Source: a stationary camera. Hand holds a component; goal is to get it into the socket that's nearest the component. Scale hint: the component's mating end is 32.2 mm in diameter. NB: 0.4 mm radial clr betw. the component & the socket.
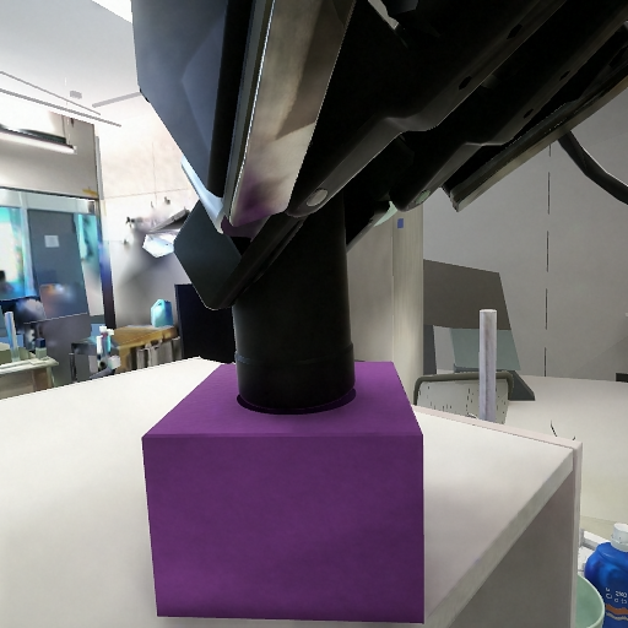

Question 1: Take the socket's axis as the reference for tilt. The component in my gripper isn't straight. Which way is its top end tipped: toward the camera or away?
Toward the camera.
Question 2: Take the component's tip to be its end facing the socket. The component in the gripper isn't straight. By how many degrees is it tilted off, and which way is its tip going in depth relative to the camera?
3°, tip away from the camera
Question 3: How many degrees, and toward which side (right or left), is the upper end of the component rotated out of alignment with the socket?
2° to the left
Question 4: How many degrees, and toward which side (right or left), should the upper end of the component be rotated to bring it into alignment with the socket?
2° to the right
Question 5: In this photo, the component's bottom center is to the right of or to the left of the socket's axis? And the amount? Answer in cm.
0.0 cm
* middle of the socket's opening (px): [296, 393]
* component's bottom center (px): [297, 390]
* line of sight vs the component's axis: 71°
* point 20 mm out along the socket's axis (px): [293, 322]
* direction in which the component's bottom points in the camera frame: [0.07, 0.98, 0.18]
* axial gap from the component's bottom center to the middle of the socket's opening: 0.1 cm
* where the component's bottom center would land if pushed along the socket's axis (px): [297, 394]
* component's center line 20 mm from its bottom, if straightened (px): [294, 318]
